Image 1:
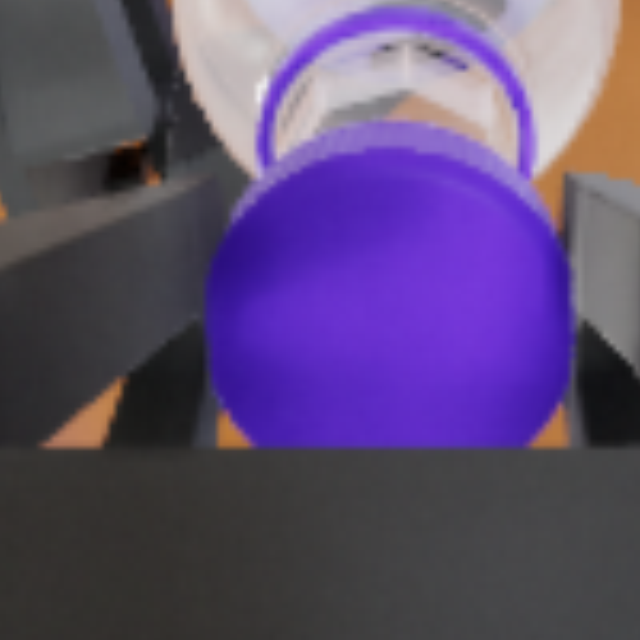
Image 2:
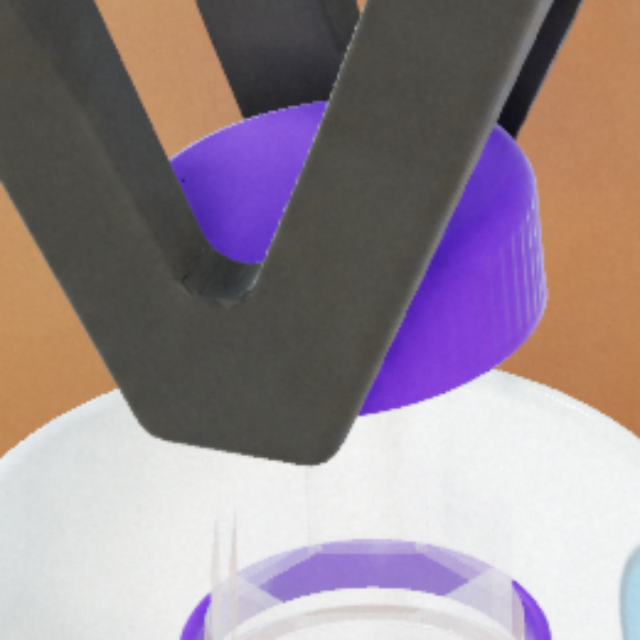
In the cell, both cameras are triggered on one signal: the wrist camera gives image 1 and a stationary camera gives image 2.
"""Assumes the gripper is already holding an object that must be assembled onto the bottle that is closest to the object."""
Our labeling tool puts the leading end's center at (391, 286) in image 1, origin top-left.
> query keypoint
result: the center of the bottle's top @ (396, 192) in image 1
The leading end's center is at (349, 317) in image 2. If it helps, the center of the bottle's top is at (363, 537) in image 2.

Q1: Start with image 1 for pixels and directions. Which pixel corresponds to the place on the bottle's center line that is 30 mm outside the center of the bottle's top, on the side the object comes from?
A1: (395, 355)
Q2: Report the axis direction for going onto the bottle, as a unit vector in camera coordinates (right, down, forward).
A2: [0.01, -0.43, 0.90]
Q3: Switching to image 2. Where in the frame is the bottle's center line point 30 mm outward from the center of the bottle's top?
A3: (355, 197)
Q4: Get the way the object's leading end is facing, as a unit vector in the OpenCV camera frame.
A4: [0.12, 0.87, 0.48]
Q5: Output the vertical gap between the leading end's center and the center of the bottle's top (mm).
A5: 19.8
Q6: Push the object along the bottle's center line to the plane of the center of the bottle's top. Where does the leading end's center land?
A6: (354, 539)
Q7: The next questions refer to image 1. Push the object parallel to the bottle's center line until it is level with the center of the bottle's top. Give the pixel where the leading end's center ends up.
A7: (392, 186)
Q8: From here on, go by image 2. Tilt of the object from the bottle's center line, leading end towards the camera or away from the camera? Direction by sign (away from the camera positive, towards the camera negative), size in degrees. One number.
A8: -2
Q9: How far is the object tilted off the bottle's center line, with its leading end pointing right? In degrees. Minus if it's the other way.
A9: 7
